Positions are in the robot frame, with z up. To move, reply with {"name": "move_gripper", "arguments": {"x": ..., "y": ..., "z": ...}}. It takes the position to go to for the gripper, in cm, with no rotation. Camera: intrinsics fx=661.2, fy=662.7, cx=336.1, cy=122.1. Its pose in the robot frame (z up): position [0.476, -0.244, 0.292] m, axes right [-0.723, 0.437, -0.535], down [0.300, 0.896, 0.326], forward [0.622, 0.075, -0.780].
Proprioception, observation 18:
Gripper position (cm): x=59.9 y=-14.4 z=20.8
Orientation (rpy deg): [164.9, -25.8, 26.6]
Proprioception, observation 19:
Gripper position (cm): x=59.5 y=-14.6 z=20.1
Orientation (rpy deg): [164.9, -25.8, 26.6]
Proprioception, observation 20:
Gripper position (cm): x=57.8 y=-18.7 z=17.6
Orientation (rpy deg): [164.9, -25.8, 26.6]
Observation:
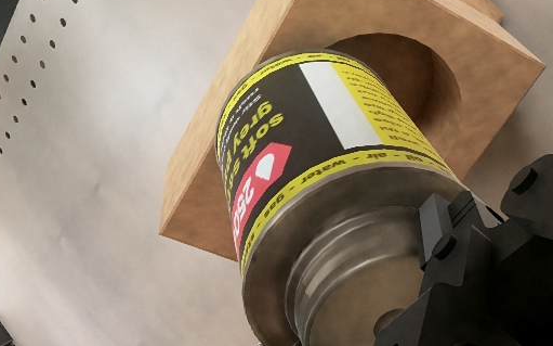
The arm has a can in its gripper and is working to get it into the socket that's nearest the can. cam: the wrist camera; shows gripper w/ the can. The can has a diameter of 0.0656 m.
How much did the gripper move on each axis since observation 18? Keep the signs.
x=-2.1 y=-4.3 z=-3.2

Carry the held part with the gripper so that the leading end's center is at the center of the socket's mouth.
{"name": "move_gripper", "arguments": {"x": 56.5, "y": -18.0, "z": 15.5}}
